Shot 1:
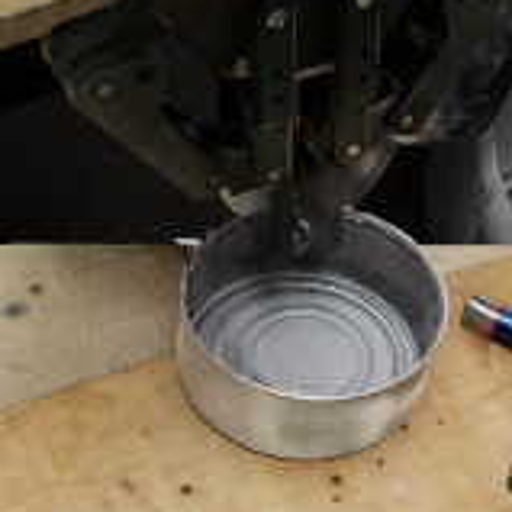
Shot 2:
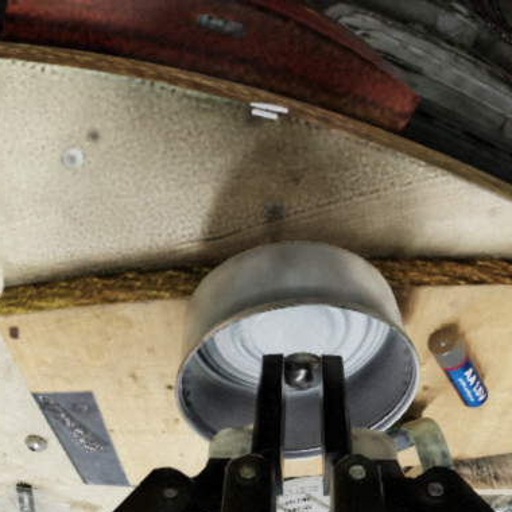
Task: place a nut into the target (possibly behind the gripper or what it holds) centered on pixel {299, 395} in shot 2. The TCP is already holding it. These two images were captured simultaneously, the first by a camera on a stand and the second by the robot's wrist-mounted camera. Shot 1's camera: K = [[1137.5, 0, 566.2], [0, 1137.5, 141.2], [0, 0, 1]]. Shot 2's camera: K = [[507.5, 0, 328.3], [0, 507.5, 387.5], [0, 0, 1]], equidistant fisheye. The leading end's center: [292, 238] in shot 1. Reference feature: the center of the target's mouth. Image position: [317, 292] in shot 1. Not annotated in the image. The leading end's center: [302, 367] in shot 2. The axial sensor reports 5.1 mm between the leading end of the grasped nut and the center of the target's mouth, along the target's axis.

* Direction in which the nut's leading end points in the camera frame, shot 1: [-0.17, 0.74, 0.65]
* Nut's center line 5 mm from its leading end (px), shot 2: [302, 380]
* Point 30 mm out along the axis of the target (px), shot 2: [309, 471]
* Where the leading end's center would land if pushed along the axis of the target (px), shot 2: [300, 355]
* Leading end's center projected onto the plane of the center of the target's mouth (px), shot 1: [290, 249]
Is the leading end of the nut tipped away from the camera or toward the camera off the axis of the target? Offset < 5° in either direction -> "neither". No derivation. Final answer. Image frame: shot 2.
neither
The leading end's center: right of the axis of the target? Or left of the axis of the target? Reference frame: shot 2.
Right
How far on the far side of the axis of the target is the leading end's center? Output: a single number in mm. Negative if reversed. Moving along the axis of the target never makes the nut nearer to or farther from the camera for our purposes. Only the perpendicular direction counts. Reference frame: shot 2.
-20.8
